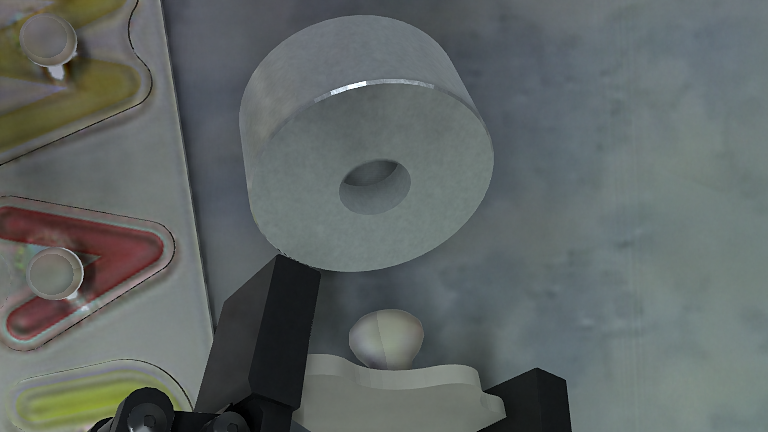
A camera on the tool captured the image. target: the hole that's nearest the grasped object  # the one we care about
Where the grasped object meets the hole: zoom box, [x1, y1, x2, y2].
[130, 62, 500, 432]
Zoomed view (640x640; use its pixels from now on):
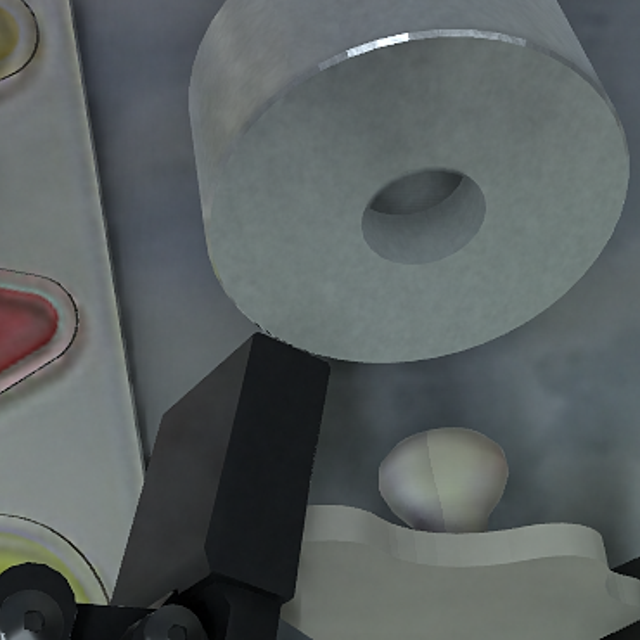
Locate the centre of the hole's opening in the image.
(424, 217)
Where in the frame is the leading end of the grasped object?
(438, 442)
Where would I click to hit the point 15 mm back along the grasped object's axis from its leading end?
(460, 590)
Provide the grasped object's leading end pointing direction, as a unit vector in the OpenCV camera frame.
[-0.13, -0.82, 0.55]
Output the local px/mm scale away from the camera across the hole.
6.2
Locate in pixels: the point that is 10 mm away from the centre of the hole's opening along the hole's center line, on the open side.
(442, 275)
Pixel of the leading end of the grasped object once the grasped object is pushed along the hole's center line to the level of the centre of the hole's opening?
(374, 214)
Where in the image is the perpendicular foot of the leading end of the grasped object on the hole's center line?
(496, 442)
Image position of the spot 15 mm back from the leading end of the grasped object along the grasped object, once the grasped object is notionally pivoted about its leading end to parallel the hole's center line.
(475, 572)
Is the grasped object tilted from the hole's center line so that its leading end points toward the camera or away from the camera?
toward
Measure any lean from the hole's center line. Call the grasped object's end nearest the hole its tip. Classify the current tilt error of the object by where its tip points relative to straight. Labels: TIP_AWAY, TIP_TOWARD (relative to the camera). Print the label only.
TIP_TOWARD
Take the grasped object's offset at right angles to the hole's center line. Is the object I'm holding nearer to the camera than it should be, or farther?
It's nearer than it should be.
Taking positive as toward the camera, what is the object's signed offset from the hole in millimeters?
+2.8 mm
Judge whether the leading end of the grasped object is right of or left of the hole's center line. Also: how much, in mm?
left, 5.4 mm
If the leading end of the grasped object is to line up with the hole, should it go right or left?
right
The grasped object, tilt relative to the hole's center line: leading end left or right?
right
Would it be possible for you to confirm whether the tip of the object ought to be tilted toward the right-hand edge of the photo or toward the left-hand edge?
It ought to be tilted toward the left-hand edge.
